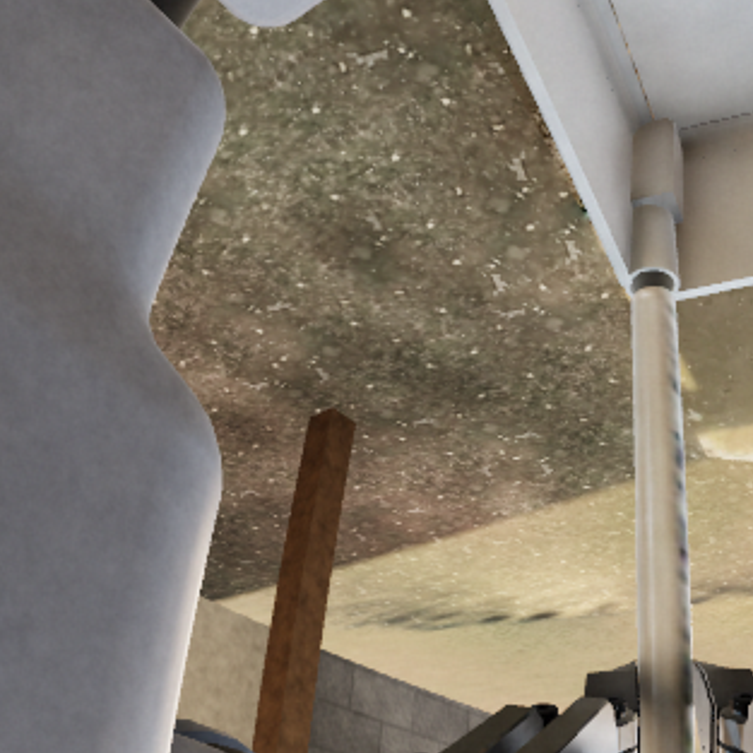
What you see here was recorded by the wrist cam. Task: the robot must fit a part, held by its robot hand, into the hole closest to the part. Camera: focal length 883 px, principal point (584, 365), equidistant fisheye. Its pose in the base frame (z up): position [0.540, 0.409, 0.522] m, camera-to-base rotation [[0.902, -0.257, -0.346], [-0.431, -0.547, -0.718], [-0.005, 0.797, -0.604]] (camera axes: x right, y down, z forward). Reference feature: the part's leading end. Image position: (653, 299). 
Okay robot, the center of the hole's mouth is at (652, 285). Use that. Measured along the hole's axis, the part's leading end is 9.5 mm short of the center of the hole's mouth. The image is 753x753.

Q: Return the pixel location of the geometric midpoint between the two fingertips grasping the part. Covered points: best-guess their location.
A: (662, 667)
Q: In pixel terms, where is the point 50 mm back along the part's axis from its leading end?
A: (658, 435)
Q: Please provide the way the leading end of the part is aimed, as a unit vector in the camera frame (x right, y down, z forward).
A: [0.01, -0.83, 0.55]
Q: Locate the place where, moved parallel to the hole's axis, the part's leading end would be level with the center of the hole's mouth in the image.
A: (652, 278)
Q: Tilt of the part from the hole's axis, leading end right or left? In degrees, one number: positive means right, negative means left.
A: 1
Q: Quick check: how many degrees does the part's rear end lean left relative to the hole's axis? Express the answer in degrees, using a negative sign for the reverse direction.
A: 1
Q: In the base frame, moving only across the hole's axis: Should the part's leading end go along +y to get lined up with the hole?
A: No
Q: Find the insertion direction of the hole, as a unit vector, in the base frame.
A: [0.00, 0.00, -1.00]
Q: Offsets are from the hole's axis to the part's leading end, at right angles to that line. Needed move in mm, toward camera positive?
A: -3.8 mm
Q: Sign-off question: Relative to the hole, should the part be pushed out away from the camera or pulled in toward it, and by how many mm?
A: Out away from the camera, 3.8 mm
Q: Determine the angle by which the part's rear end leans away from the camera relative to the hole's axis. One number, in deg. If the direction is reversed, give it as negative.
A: 4
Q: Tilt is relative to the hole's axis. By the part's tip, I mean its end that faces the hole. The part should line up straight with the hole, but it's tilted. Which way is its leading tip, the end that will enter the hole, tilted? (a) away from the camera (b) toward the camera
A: b
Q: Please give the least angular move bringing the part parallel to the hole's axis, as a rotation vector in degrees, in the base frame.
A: [-3, 2, 0]
